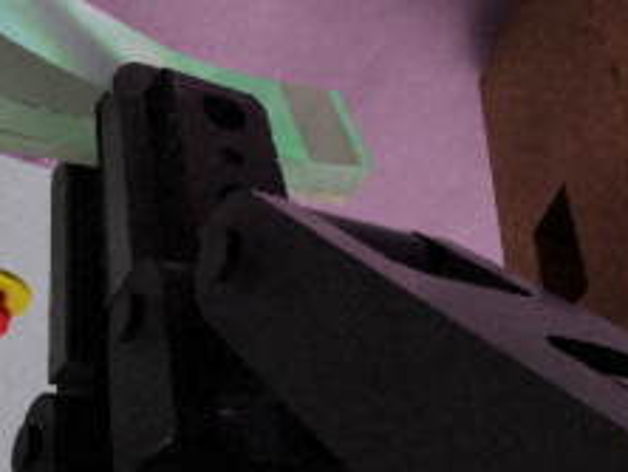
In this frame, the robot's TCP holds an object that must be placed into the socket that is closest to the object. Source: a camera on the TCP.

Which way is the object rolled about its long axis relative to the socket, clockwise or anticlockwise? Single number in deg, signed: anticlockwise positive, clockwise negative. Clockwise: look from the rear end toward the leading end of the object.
+3
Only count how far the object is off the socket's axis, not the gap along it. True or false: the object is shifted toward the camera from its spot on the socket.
False
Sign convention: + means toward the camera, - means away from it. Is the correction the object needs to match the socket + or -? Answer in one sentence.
The correction is +.
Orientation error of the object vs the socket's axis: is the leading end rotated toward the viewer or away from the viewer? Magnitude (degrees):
27° away
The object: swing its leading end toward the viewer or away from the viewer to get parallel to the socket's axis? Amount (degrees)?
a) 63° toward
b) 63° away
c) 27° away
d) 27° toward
d
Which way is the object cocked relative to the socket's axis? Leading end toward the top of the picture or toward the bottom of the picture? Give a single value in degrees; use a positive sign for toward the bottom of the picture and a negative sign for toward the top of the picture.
-1
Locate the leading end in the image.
[340, 147]
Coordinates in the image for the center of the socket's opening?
[558, 257]
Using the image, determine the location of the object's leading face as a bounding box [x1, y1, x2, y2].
[309, 91, 373, 206]
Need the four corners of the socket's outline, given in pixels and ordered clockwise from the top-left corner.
[564, 181], [588, 286], [551, 339], [532, 233]
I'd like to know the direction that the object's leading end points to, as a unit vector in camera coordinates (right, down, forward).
[0.75, 0.25, 0.61]
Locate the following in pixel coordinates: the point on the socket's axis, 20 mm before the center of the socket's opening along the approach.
[442, 231]
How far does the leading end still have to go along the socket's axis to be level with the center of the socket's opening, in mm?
36.0 mm
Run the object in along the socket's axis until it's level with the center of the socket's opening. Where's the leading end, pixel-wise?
[529, 192]
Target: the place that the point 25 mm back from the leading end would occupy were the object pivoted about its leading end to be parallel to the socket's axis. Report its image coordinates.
[198, 113]
